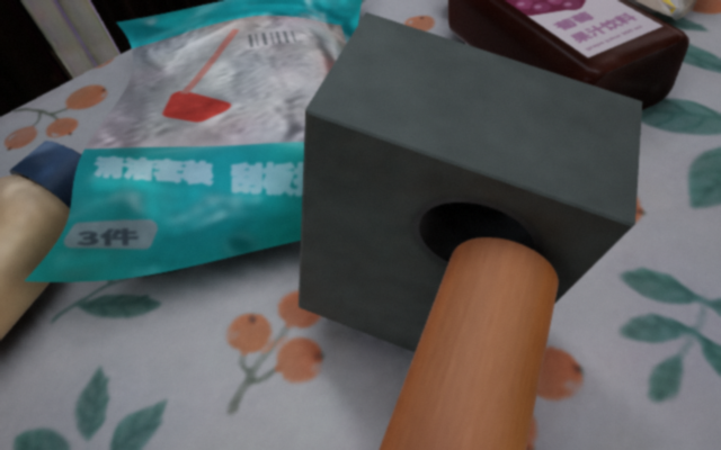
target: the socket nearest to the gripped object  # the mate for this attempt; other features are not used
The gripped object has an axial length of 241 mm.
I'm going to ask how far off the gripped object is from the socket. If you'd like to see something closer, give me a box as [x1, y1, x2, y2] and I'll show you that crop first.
[340, 130, 660, 450]
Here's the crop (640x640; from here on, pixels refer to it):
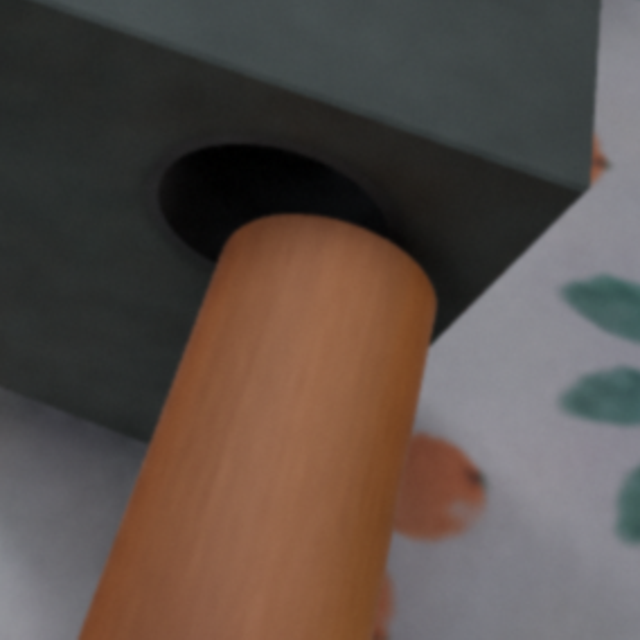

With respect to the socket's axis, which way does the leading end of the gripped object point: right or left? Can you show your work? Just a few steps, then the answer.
Leading end at x=327, y=277
30 mm back along its center line: x=265, y=494
If it were straight, that would be at x=276, y=500
The difference has a component of 12.3 px left
At about 9.56 px/mm, that's 12.3 / 9.56 = 1.3 mm
Its tail end leans asin(1.3 / 30) = 2° that way, so its leading end points right
Answer: Right

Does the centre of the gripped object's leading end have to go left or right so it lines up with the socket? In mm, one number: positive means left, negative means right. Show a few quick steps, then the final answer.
Leading end at x=327, y=277, socket at x=268, y=219
Gap along the axis ≈ 2.8 mm
Pushed straight in, it lands at x=331, y=259
Its miss has a component of 70.5 px right
Scale that way ≈ 8.22 px/mm
Offset = 70.5 / 8.22 = 8.6 mm
Answer: 8.6

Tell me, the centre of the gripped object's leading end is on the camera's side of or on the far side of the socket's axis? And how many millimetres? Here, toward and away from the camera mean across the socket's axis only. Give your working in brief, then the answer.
Leading end at x=327, y=277, socket at x=268, y=219
Gap along the axis ≈ 2.8 mm
Pushed straight in, it lands at x=331, y=259
Its miss has a component of 24.6 px away from the camera
Scale that way ≈ 4.63 px/mm
Offset = 24.6 / 4.63 = 5.3 mm
Answer: 5.3 mm to the far side

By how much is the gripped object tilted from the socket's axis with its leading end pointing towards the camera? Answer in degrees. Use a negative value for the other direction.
-1

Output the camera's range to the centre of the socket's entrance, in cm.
13.2 cm

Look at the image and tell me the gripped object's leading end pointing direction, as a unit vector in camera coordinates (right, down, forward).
[0.38, -0.74, 0.55]

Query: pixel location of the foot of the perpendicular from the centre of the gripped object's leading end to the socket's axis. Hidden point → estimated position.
x=264, y=236

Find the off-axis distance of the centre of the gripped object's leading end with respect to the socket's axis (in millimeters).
10.1
